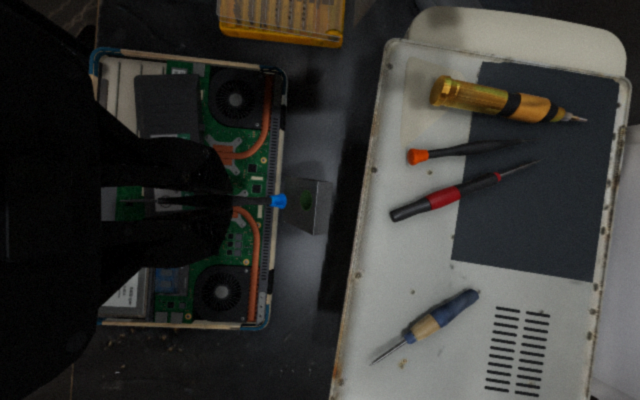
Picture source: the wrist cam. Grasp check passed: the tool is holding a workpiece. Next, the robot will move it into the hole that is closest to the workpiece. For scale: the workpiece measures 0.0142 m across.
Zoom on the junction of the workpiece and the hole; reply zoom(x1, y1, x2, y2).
zoom(220, 150, 330, 260)
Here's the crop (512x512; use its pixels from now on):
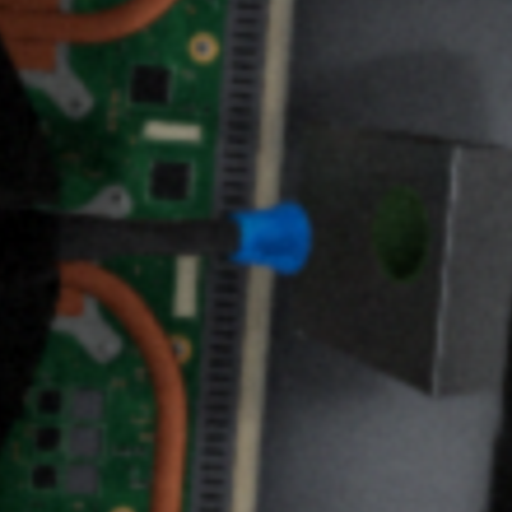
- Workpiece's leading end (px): (297, 237)
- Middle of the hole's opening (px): (401, 235)
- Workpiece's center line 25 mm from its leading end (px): (177, 237)
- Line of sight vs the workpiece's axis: 64°
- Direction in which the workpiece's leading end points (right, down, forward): [0.82, 0.00, 0.57]
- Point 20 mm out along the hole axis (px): (320, 236)
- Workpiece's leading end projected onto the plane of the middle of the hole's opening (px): (394, 236)
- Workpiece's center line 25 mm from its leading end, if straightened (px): (180, 239)
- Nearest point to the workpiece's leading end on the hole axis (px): (303, 236)
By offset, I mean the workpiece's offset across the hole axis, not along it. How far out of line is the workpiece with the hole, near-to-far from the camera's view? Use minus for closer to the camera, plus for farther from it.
+2.7 mm
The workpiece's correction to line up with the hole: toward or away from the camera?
Toward
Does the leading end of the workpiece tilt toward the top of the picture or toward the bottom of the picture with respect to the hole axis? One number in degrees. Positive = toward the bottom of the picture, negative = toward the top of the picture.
1
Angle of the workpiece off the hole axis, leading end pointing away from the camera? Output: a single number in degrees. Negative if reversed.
-3
